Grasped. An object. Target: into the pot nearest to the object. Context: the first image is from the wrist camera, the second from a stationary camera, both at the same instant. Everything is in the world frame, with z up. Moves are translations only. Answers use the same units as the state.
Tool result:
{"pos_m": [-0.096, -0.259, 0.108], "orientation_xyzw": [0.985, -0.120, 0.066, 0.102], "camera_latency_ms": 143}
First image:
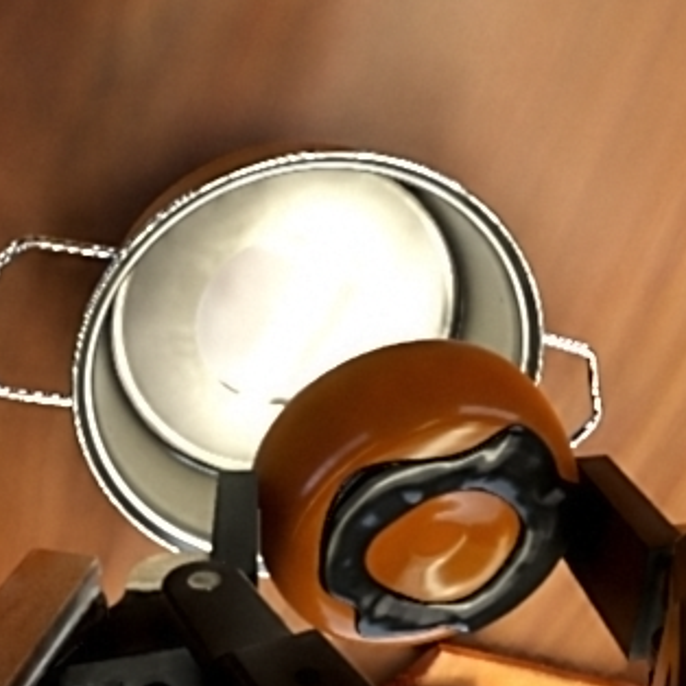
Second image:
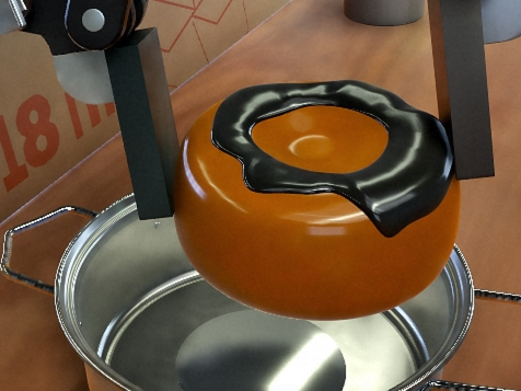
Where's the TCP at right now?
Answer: [-0.096, -0.259, 0.108]
